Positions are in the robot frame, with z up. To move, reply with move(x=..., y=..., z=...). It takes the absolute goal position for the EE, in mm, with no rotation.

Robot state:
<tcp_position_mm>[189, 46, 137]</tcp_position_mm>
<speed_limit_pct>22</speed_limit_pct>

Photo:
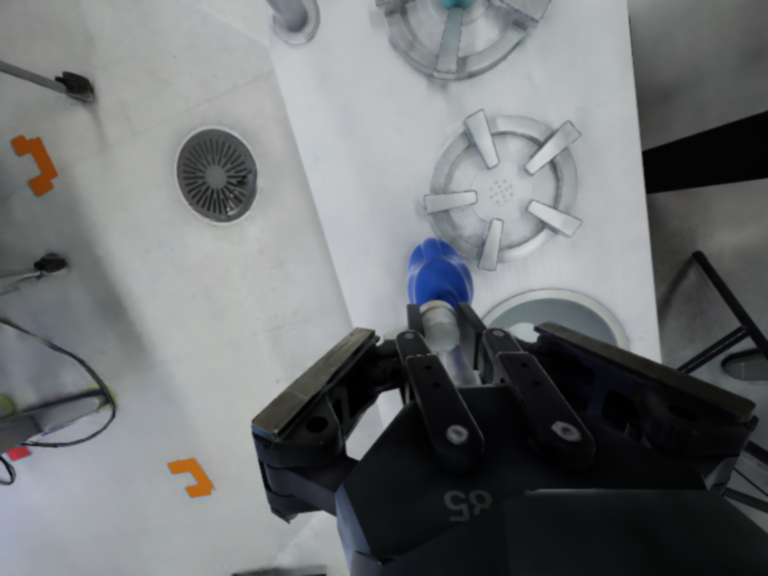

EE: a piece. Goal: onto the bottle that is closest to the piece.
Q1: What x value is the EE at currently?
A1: 189
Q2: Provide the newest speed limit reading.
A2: 22%
